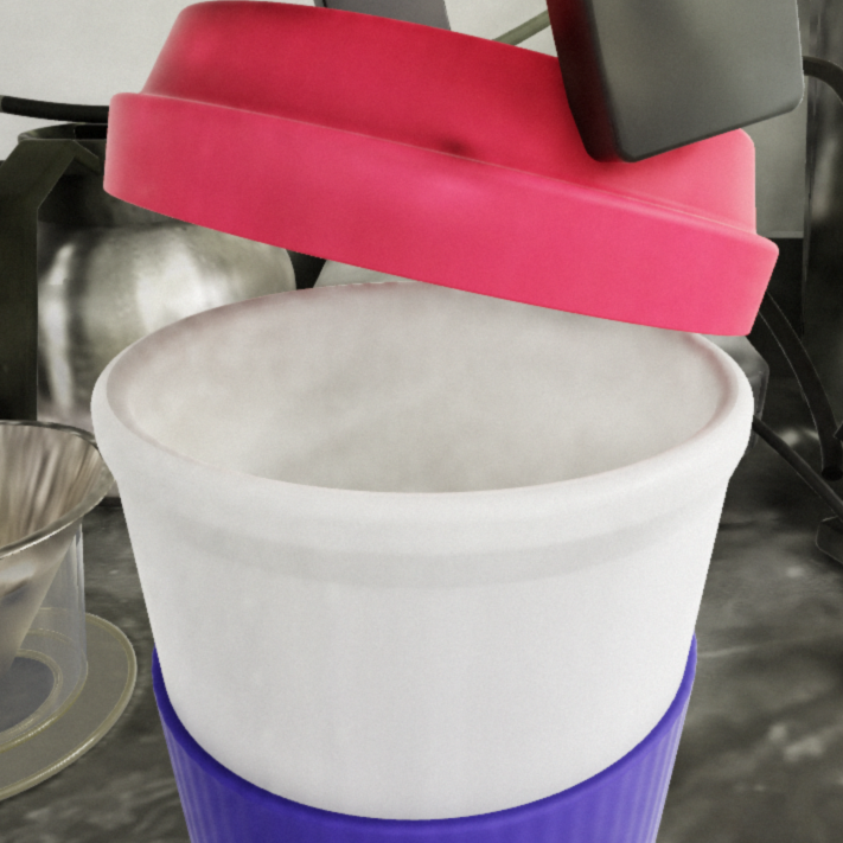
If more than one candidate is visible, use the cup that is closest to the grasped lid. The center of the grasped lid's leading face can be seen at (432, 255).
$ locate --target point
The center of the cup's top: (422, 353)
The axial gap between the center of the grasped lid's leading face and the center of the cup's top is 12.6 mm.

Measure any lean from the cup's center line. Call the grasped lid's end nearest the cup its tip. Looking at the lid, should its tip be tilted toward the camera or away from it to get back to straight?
away

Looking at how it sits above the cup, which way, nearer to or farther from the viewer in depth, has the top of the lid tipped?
Away from the viewer

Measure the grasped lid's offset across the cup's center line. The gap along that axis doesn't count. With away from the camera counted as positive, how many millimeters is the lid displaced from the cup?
7 mm

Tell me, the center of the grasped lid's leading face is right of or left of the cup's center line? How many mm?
1 mm right

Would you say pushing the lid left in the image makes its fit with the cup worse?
No

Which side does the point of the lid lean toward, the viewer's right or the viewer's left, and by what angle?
The viewer's left, 12°

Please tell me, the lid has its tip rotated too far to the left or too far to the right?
Too far to the left.

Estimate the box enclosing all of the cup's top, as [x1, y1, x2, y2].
[93, 279, 751, 507]

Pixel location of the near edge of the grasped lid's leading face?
(450, 288)

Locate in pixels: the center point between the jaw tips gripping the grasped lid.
(517, 205)

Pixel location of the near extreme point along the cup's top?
(420, 507)

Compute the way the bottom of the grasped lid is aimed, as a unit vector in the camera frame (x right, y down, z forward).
[-0.22, 0.95, 0.24]

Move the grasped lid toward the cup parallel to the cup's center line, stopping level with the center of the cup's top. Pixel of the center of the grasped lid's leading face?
(432, 338)

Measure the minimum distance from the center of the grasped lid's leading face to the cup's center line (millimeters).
8
